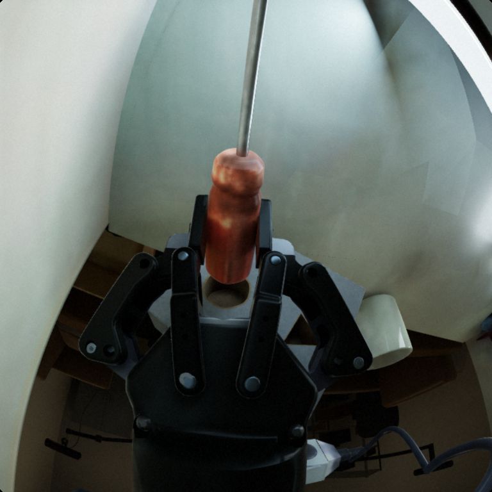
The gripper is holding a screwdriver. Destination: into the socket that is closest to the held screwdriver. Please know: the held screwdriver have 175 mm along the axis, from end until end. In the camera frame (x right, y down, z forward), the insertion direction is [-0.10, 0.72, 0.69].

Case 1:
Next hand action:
It's lined up and straight, so push it straight in.
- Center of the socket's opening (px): (227, 288)
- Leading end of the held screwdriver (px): (228, 268)
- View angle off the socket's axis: 36°
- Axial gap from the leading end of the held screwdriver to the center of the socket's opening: 0.024 m
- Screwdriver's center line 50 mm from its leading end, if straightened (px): (233, 212)
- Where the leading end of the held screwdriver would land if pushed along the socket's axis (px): (227, 287)
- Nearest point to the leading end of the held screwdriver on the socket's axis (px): (228, 268)
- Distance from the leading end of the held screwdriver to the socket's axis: 0.000 m
